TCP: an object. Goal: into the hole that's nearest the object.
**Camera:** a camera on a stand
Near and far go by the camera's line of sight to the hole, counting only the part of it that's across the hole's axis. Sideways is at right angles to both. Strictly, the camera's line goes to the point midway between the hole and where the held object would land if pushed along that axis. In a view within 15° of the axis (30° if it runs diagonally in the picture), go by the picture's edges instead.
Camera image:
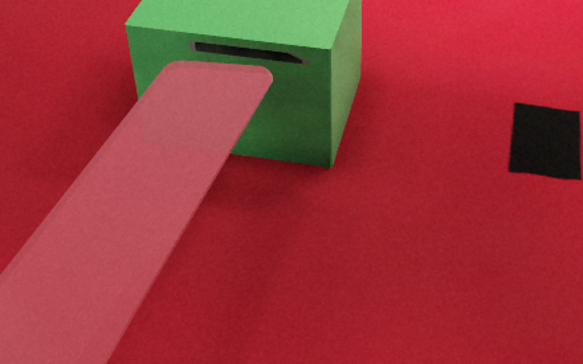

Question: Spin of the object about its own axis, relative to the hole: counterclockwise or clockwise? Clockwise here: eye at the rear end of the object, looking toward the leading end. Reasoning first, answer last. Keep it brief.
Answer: Across its leading end, its midline runs from (175, 63) to (271, 70)
Matched to the hole, that would run from (175, 59) to (271, 74)
So it's rolled about 6° counterclockwise
So: Counterclockwise
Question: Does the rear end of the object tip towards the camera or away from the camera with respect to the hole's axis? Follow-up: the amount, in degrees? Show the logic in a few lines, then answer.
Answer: Leading end at (222, 66)
50 mm back along its center line: (153, 166)
If it were straight, that would be at (164, 176)
The difference has a component of 2.9 px towards the camera
At about 2.57 px/mm, that's 2.9 / 2.57 = 1.1 mm
Its rear end leans asin(1.1 / 50) = 1° that way, so its leading end points away from the camera
So: Towards, 1°
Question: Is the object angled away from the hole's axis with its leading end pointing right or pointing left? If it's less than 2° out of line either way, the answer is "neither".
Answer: Right
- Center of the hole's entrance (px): (248, 52)
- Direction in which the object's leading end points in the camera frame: [0.26, -0.55, 0.79]
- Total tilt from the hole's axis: 4°
